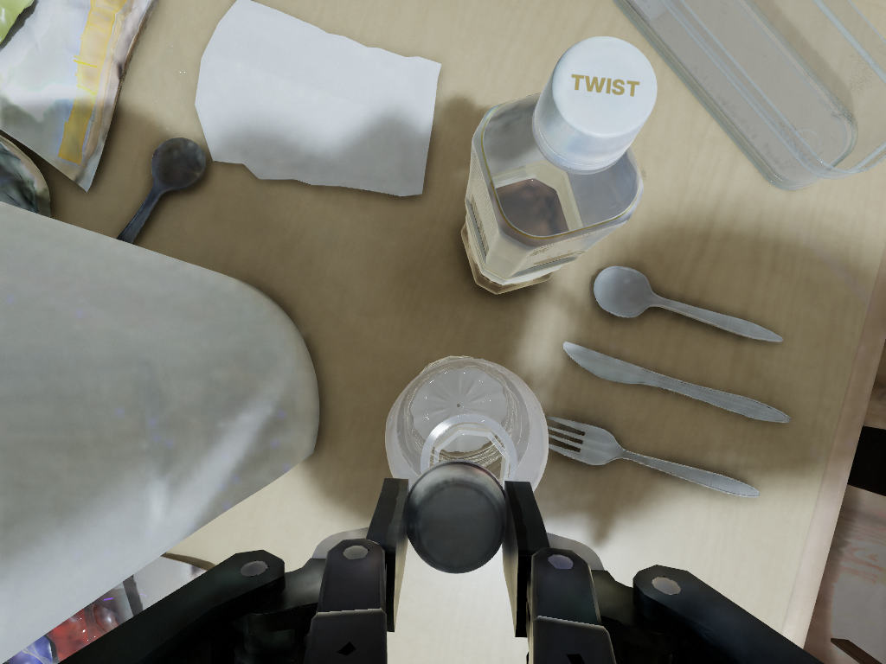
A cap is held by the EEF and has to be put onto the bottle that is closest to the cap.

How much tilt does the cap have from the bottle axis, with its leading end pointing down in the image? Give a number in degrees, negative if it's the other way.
-1.3
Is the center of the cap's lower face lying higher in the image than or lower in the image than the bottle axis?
lower
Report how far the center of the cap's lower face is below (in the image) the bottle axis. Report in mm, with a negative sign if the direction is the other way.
10.1
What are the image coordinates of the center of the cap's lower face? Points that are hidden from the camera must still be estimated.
(456, 511)
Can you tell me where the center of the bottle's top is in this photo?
(470, 468)
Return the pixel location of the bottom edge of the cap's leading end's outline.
(456, 564)
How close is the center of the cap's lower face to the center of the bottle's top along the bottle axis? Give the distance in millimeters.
Can't tell exactly when looking along the axis: probably 4 to 21 mm. A side view would settle it.
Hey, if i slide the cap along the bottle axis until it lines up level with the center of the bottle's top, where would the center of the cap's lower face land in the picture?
(455, 502)
